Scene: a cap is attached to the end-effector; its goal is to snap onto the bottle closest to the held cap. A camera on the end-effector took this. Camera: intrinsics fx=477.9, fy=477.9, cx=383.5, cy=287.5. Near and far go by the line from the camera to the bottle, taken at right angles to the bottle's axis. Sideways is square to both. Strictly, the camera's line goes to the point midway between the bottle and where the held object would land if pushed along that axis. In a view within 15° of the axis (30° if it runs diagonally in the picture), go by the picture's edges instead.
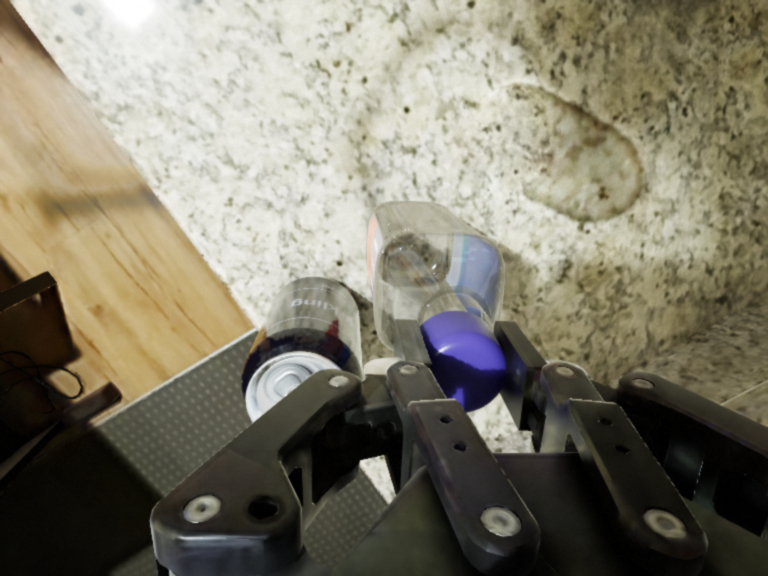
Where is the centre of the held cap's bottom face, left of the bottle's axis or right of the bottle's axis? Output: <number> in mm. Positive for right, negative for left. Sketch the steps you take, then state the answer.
Leading end at (451, 349), bottle at (462, 336)
Gap along the axis ≈ 11.6 mm
Pushed straight on, it lands at (445, 336)
Its miss has a component of 14.5 px left
Scale that way ≈ 2.6 px/mm
Offset = 14.5 / 2.6 = 5.6 mm
So: -5.6
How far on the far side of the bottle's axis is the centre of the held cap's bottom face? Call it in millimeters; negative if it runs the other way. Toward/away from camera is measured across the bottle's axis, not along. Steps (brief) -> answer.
Leading end at (451, 349), bottle at (462, 336)
Gap along the axis ≈ 11.6 mm
Pushed straight on, it lands at (445, 336)
Its miss has a component of 7.4 px towards the camera
Scale that way ≈ 2.35 px/mm
Offset = 7.4 / 2.35 = 3.1 mm
So: -3.1
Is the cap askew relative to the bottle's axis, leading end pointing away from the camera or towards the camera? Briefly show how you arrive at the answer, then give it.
If it were straight, the cap would be seen about 28° from end-on
It's seen about 31° from end-on
Its tail end leans 31 - 28 = 3° away from the camera, so its leading end points towards the camera
So: Towards
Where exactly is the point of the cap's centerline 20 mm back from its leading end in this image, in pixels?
(464, 379)
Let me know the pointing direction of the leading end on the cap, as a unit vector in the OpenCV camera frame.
[-0.07, -0.36, 0.93]
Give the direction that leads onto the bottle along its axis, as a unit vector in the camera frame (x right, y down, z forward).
[-0.07, -0.30, 0.95]
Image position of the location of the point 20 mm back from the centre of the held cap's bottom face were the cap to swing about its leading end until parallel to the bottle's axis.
(464, 375)
